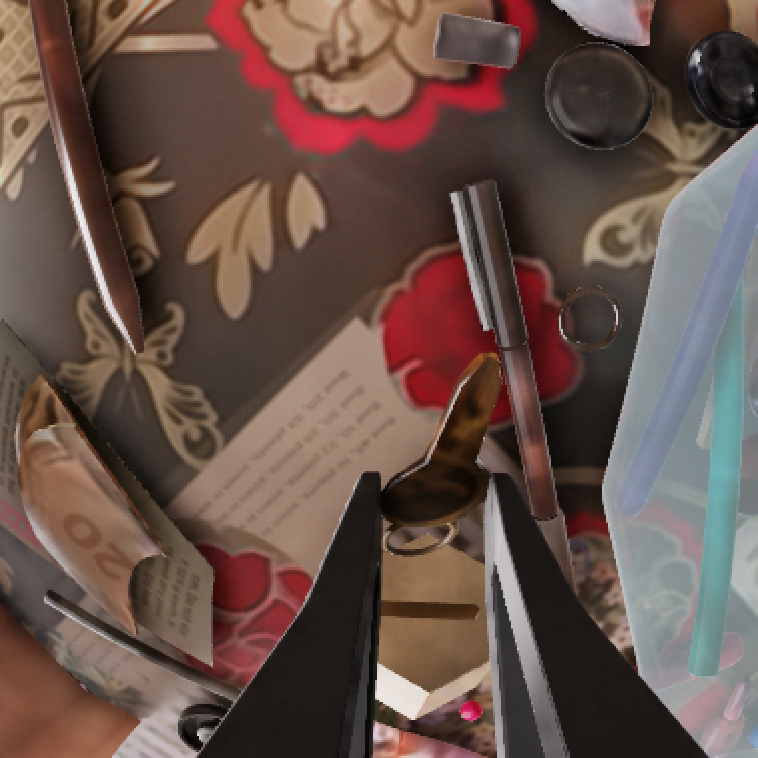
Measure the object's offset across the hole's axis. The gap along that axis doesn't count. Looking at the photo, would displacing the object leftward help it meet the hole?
No
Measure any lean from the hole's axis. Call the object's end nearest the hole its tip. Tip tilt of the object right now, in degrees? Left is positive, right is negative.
+5°
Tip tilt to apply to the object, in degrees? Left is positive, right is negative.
-5°
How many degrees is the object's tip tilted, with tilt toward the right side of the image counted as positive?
-5°
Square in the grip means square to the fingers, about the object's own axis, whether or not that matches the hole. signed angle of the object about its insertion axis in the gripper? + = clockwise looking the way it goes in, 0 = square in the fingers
-13°
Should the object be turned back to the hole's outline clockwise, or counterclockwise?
clockwise
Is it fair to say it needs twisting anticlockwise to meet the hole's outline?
No
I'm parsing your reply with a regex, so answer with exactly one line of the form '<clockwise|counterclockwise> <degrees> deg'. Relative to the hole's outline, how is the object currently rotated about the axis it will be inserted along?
counterclockwise 12 deg
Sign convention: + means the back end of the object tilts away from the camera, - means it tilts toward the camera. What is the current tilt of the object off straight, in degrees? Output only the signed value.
+7
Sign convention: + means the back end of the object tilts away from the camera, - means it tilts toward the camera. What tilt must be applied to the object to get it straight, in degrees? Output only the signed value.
-7
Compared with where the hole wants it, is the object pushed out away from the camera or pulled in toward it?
Pushed out
